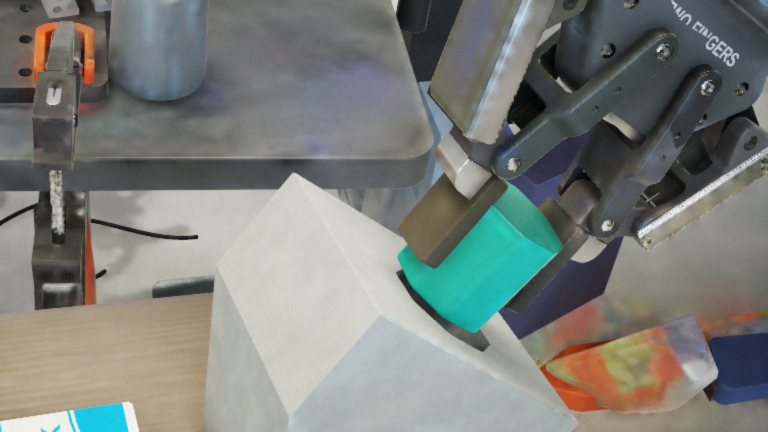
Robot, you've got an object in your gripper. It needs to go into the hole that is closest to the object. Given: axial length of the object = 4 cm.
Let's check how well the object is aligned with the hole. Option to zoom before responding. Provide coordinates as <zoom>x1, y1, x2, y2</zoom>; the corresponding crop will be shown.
<zoom>300, 150, 560, 410</zoom>
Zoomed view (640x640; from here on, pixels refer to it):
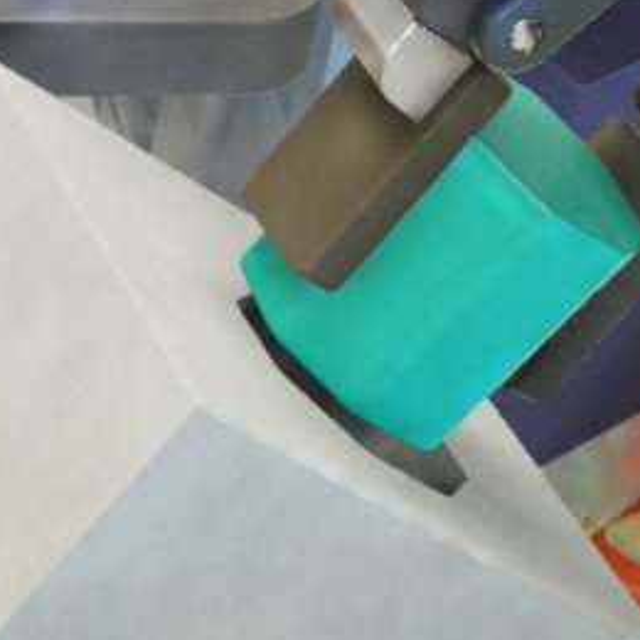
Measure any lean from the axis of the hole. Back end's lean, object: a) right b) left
a
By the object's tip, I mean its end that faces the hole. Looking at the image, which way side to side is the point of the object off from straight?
Left
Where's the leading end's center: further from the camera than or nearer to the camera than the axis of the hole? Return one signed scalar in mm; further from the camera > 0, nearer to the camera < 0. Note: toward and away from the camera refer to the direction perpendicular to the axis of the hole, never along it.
1
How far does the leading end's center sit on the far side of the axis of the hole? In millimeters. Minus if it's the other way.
1
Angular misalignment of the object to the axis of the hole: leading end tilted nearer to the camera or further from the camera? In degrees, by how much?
6 degrees further
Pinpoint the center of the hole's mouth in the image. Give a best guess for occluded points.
x=353, y=391
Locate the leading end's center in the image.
x=345, y=346
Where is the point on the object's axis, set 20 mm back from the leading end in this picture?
x=443, y=247
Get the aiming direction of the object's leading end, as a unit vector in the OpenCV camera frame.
[-0.65, 0.69, 0.31]
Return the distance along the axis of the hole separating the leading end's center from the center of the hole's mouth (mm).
4
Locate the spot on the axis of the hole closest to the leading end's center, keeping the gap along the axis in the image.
x=371, y=371
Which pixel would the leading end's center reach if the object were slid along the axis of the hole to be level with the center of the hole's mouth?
x=327, y=366
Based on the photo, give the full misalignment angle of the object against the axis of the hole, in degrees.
6
